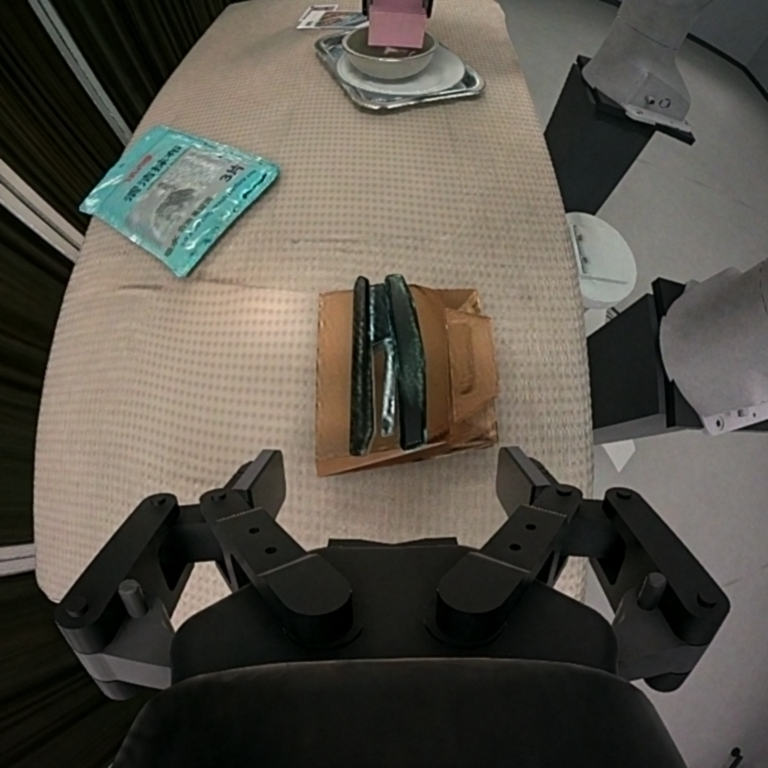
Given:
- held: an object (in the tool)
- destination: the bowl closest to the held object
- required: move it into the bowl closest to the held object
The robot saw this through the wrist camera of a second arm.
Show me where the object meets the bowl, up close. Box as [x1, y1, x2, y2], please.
[320, 0, 490, 170]
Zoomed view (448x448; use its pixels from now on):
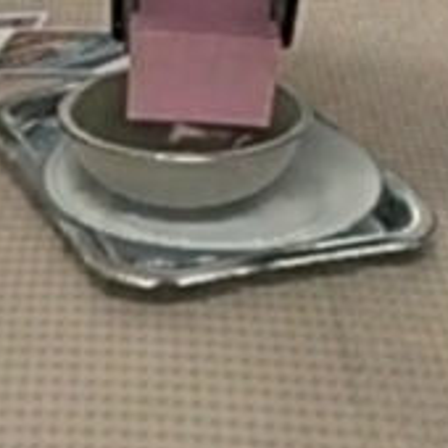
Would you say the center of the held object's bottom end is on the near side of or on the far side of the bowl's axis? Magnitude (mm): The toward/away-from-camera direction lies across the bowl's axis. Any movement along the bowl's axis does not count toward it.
Unclear from this view: probably between 12 mm to the near side and 3 mm to the far side. A closer look or another angle would help.
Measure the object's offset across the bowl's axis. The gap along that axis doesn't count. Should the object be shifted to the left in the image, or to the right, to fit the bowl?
It should be shifted to the left.
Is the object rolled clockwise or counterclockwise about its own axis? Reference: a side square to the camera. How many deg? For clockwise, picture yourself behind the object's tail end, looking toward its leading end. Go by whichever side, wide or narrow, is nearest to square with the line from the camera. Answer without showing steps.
counterclockwise, 4°
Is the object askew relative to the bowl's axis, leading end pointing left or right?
left
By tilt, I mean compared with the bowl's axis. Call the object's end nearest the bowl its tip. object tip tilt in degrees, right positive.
-3
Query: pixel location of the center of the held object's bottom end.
(196, 95)
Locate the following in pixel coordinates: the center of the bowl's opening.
(184, 104)
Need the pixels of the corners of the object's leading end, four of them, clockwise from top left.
(128, 68), (258, 74), (268, 128), (127, 121)
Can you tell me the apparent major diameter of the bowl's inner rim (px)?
232 px
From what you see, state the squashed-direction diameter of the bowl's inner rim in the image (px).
90 px
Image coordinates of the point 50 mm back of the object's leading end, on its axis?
(202, 19)
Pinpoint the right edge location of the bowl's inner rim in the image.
(301, 108)
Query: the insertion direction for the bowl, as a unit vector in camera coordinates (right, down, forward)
[0.01, 0.22, 0.98]
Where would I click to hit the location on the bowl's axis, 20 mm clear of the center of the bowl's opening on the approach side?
(184, 74)
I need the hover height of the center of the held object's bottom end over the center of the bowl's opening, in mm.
6 mm
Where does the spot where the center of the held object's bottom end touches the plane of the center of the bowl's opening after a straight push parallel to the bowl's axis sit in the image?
(195, 104)
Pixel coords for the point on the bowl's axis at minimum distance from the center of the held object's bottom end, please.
(184, 96)
